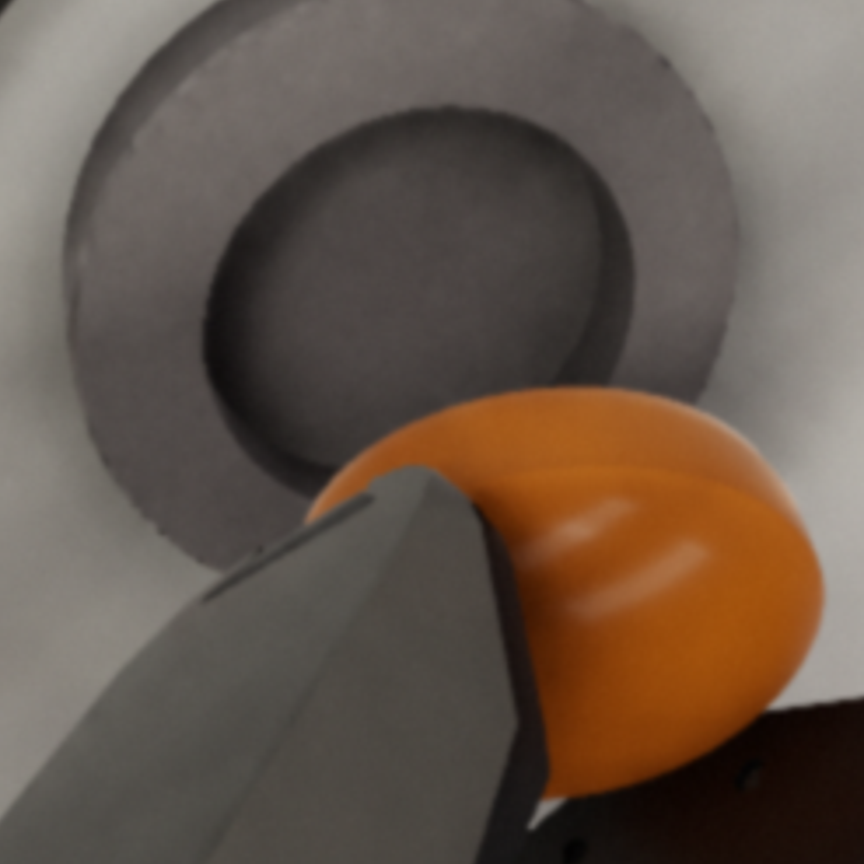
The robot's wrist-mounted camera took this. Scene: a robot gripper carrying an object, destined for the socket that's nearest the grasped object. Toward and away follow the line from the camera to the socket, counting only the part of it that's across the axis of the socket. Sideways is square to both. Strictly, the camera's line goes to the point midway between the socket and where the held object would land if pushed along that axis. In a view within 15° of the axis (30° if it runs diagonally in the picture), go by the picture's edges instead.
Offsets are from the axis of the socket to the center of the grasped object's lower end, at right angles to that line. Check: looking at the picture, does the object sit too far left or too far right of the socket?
Too far left
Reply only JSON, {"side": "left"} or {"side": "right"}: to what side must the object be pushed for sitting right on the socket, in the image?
{"side": "right"}
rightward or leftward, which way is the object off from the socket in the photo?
leftward
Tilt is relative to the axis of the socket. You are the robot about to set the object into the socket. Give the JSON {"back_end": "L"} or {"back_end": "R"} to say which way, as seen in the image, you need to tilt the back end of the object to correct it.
{"back_end": "R"}
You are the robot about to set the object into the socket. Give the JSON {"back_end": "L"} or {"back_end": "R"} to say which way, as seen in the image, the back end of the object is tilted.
{"back_end": "L"}
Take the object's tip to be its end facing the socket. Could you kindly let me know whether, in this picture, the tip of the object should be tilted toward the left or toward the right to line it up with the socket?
The tip should be tilted toward the left.
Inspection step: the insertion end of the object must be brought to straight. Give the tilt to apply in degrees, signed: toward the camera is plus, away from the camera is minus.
-6°
